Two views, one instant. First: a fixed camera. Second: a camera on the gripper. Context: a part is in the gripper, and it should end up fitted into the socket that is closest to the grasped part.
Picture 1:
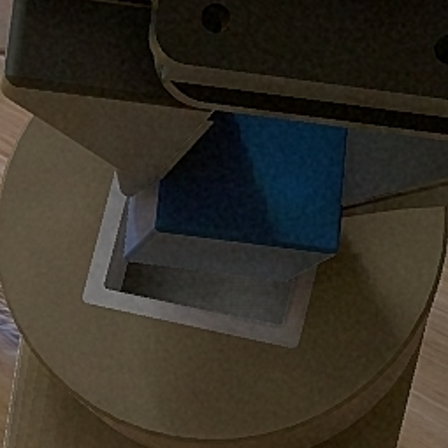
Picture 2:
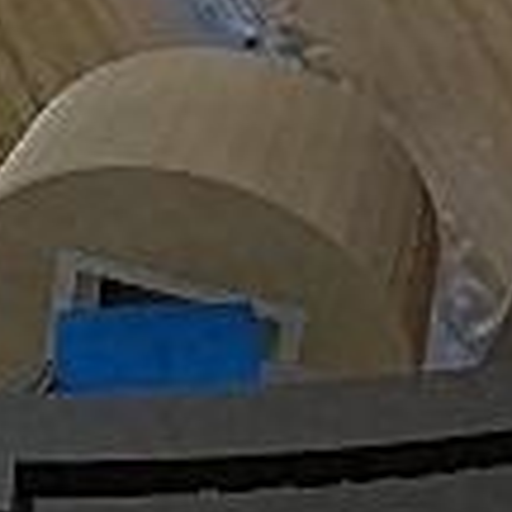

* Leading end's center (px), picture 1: x=213, y=190
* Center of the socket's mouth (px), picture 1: x=213, y=220
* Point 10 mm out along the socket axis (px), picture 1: x=208, y=203
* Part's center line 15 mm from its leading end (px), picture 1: x=237, y=168
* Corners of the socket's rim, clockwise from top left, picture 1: x=146, y=118, x=326, y=151, x=283, y=327, x=102, y=288
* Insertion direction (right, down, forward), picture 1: [0.24, 0.17, 0.96]
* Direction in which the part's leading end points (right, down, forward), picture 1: [-0.07, 0.11, 0.99]
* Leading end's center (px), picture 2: x=155, y=373
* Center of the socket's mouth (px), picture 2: x=164, y=370
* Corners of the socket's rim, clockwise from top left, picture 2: x=76, y=268, x=283, y=321, x=247, y=462, x=58, y=411
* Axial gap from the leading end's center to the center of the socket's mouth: 5 mm
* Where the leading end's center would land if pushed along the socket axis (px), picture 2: x=164, y=352
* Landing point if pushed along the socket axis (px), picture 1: x=215, y=198
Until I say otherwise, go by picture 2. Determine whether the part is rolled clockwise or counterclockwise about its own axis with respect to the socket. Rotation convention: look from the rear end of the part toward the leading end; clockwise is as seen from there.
Counterclockwise
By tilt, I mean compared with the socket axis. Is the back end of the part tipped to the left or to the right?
right
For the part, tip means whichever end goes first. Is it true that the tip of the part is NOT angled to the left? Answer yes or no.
no
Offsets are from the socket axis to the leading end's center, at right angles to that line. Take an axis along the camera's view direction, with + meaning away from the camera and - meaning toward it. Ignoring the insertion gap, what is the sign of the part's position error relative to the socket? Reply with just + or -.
-
